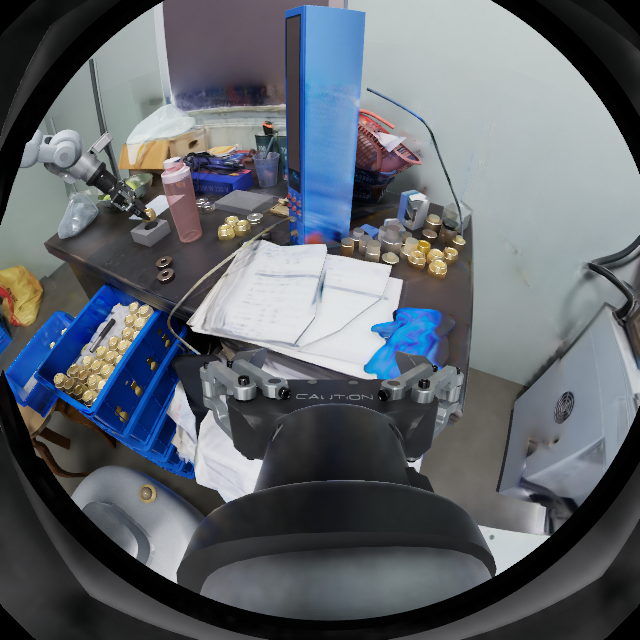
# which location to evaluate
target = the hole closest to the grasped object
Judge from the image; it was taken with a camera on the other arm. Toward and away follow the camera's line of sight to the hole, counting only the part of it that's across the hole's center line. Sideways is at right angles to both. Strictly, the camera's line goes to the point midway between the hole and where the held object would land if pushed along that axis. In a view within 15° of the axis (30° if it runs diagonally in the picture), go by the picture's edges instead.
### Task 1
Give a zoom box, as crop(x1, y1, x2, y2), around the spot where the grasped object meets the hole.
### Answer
crop(110, 180, 210, 280)
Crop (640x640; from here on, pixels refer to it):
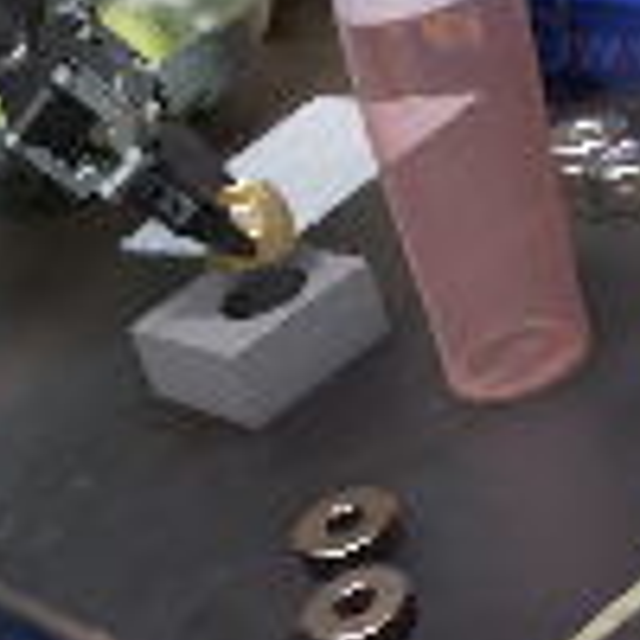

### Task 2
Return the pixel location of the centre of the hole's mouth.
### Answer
[263, 293]

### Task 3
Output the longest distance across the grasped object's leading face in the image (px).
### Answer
94

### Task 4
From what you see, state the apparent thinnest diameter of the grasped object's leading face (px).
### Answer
35

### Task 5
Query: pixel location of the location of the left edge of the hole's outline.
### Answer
[219, 312]

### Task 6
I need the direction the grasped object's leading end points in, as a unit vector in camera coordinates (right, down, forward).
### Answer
[-0.07, 0.70, 0.71]

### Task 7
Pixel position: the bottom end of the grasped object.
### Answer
[252, 251]

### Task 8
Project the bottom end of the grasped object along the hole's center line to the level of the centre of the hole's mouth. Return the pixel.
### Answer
[266, 289]

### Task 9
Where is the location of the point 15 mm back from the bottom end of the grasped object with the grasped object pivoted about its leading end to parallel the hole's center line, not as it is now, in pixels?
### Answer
[242, 220]

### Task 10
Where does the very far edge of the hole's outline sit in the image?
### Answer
[257, 275]

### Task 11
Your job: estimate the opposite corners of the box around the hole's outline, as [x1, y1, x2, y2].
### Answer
[219, 267, 308, 320]

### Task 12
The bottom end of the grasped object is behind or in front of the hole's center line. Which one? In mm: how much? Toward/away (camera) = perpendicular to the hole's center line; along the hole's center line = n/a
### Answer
Can't tell exactly from this view: probably between 22.0 mm in front and 7.0 mm behind. A closer look or another angle would help.
